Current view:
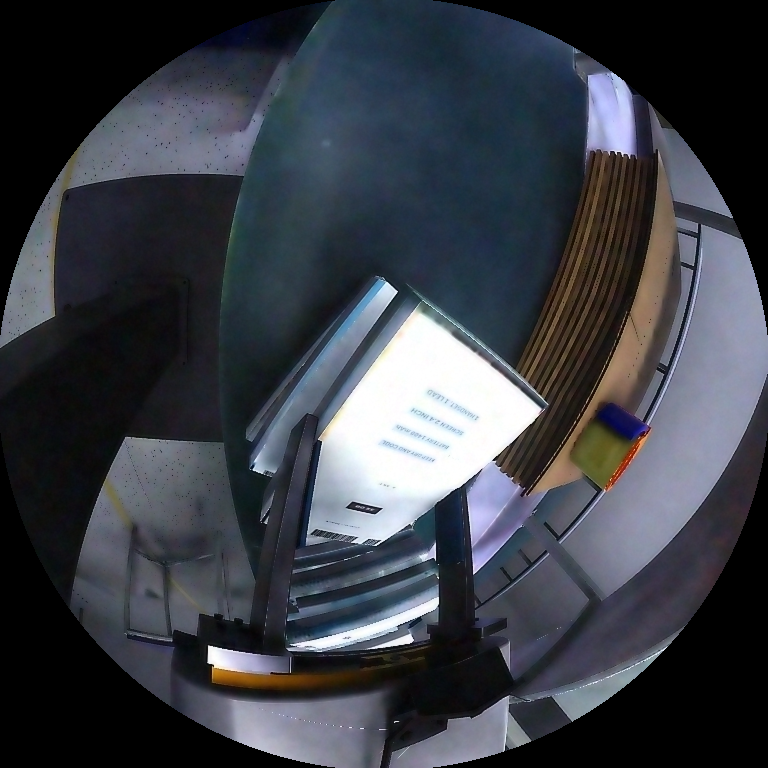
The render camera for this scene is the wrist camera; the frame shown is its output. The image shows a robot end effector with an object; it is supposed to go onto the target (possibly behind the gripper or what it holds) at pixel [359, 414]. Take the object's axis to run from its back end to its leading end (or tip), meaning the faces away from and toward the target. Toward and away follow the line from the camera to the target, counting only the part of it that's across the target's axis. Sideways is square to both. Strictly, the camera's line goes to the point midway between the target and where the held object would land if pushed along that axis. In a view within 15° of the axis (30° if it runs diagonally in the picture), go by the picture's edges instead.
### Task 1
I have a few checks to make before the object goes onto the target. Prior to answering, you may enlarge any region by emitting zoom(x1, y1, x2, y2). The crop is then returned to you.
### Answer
zoom(140, 190, 610, 660)
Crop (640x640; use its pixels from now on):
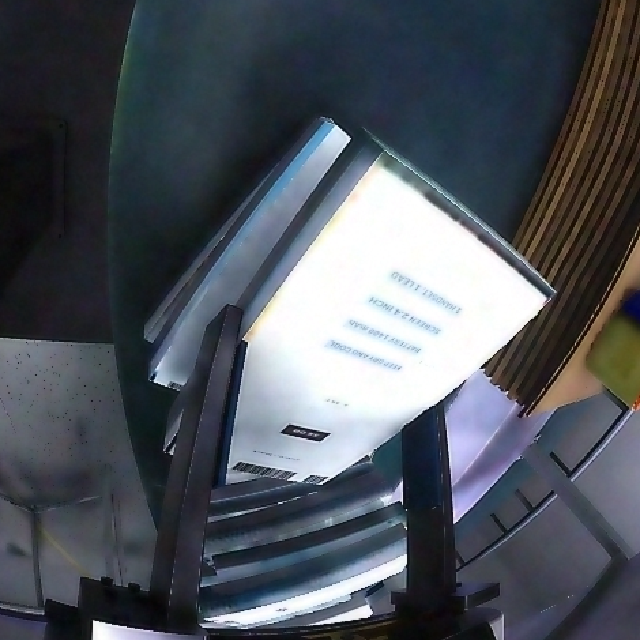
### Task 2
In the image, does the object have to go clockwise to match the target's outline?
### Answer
Yes.
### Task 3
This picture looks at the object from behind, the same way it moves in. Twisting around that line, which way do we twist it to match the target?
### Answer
Clockwise.
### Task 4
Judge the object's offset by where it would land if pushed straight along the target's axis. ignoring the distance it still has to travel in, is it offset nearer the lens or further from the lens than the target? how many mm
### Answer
nearer the lens, 4 mm
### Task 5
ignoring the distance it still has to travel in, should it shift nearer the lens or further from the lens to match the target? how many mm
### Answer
further from the lens, 4 mm
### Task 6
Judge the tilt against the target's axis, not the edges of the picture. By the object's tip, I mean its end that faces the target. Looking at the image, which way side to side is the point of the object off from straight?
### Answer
Right
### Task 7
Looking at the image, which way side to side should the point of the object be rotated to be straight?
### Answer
Left
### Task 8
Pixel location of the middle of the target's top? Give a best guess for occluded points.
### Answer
[298, 306]
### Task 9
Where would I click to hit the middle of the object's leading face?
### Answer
[330, 348]
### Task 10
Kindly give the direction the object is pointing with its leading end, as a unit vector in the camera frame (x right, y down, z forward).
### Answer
[-0.15, -0.56, 0.82]
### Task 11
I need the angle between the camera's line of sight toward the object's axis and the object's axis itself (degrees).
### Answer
48 degrees
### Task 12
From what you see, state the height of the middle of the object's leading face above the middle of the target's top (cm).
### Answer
3.9 cm
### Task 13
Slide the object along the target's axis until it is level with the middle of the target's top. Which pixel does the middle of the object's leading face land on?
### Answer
[300, 297]
